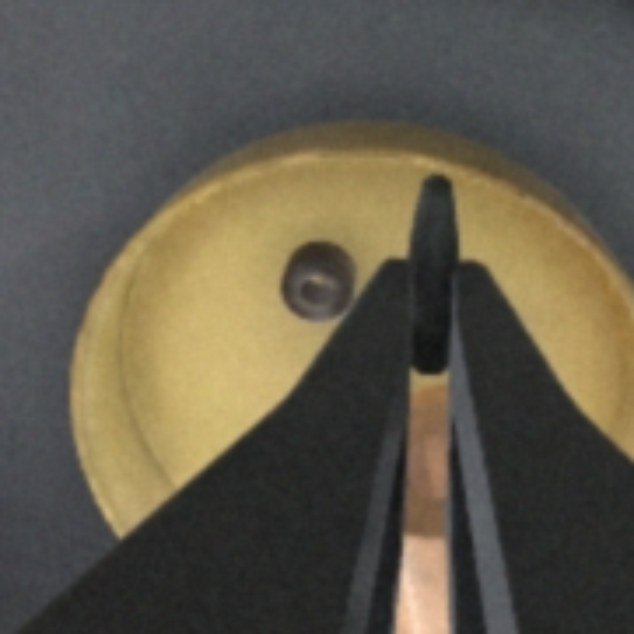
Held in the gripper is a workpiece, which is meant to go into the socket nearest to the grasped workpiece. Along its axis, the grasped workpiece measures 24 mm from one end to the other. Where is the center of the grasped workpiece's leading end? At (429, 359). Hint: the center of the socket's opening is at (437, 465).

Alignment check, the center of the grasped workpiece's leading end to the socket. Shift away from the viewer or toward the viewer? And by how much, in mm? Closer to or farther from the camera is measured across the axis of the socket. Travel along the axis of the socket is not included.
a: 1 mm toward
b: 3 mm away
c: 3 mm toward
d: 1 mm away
b

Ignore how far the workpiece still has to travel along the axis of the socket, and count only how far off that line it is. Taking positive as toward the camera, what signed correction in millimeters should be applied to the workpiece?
-3 mm

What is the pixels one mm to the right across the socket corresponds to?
8.5

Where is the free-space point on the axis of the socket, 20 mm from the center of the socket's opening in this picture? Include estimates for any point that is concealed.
(416, 346)

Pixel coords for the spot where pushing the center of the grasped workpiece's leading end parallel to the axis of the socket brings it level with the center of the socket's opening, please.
(451, 488)
